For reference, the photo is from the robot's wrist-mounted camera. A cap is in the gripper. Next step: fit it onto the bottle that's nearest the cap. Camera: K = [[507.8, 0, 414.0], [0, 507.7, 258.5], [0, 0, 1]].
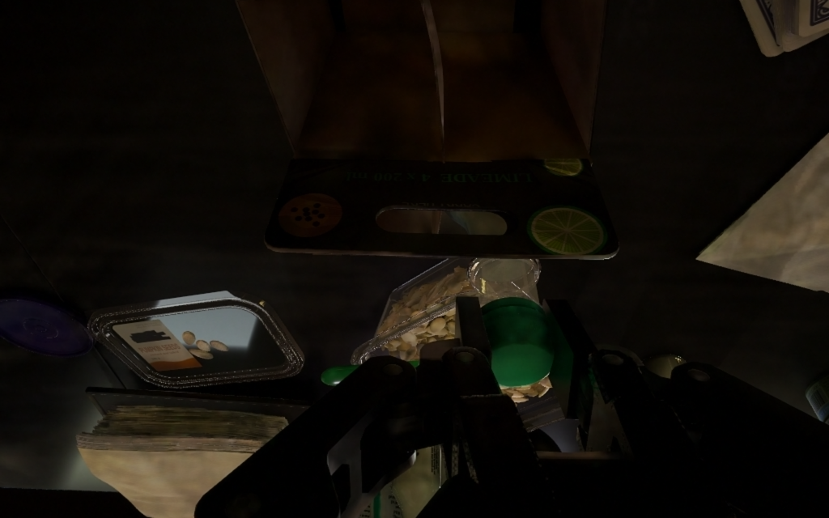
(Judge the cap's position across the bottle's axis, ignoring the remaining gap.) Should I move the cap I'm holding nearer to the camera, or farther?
I should move it nearer.
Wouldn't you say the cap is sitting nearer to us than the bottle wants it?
No
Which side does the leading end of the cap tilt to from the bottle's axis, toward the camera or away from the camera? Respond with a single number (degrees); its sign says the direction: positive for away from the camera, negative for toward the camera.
3
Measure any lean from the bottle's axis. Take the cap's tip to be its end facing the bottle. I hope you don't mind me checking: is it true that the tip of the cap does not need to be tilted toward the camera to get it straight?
No
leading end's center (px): [508, 321]
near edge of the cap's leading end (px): [505, 296]
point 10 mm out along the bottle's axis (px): [511, 331]
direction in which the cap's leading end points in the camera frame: [0.02, -0.67, 0.74]
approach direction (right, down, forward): [0.03, -0.72, 0.70]
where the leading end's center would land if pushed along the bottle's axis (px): [507, 311]
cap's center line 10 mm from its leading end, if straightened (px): [511, 346]
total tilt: 4°
